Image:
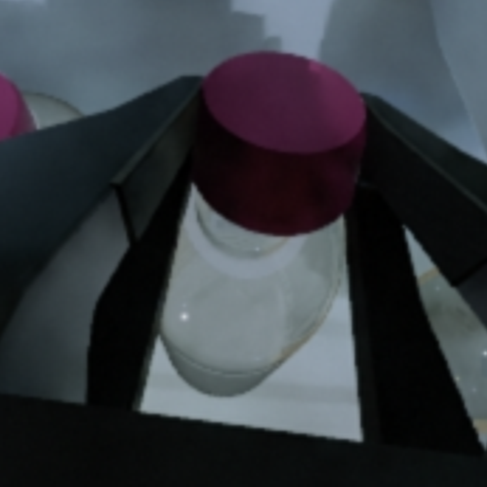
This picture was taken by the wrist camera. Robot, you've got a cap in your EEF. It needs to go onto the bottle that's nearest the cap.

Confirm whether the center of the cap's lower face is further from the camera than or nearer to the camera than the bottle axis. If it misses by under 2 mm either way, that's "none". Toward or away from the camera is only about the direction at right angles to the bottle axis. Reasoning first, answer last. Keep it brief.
Bottom at (272, 166), bottle at (250, 188)
Gap along the axis ≈ 28.1 mm
Pushed straight on, it lands at (260, 213)
Its miss has a component of 21.0 px nearer to the camera
Scale that way ≈ 4.61 px/mm
Offset = 21.0 / 4.61 = 4.6 mm
=> nearer
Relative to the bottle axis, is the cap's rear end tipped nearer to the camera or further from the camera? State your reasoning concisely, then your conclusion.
If it were straight, the cap would be seen about 21° from end-on
It's seen about 48° from end-on
Its rear end leans 48 - 21 = 27° further from the camera, so its bottom points nearer to the camera
=> further
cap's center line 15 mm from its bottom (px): (283, 99)
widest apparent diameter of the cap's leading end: 169 px
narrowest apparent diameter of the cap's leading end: 122 px
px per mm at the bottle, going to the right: 4.3
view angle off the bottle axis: 18°
